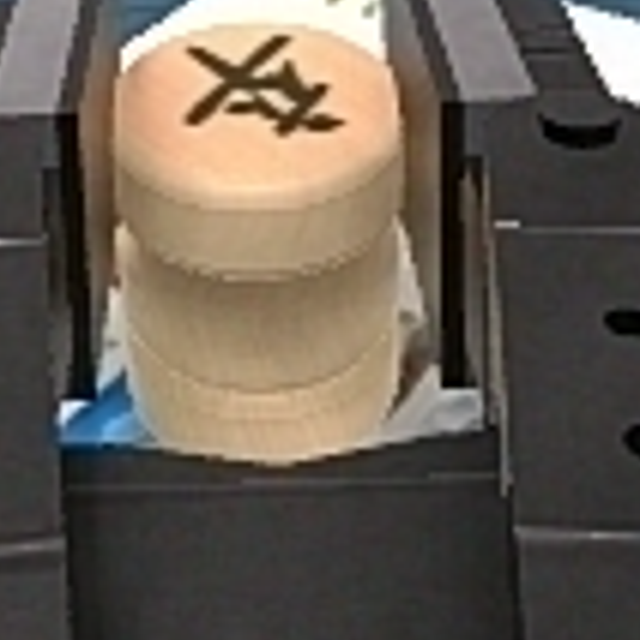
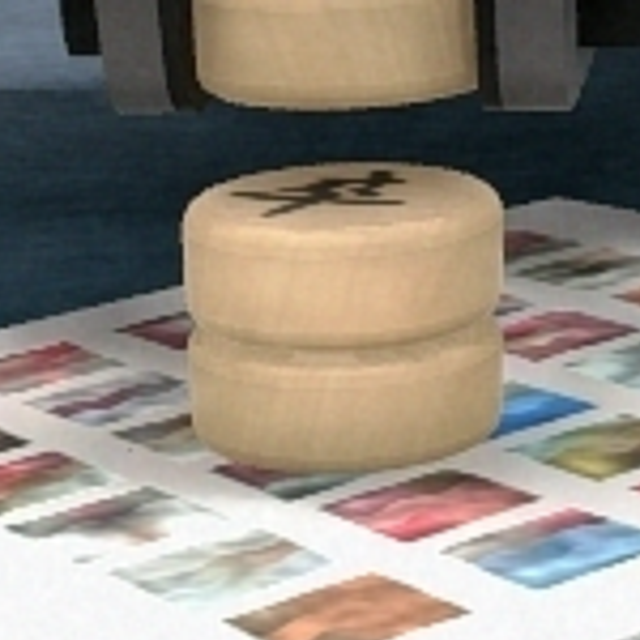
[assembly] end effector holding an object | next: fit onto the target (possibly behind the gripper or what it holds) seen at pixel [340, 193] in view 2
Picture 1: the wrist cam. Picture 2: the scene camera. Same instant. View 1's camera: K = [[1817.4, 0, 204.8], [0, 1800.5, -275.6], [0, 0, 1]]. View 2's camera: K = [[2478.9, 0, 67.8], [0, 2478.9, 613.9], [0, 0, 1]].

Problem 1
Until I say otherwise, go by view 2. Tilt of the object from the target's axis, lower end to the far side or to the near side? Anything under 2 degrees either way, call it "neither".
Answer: neither
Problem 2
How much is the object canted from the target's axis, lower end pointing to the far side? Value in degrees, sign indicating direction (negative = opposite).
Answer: +0.1
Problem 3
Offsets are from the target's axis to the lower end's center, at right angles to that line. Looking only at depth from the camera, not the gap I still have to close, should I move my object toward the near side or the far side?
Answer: Toward the near side.
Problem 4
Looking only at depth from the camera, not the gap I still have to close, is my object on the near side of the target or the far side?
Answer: It's on the far side.
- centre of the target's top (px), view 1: [258, 215]
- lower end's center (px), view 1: [258, 188]
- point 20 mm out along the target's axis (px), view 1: [252, 28]
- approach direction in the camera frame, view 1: [0.04, 0.91, 0.40]
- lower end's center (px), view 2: [353, 81]
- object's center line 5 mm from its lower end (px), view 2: [351, 19]
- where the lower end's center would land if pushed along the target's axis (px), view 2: [355, 176]
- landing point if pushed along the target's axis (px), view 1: [260, 259]
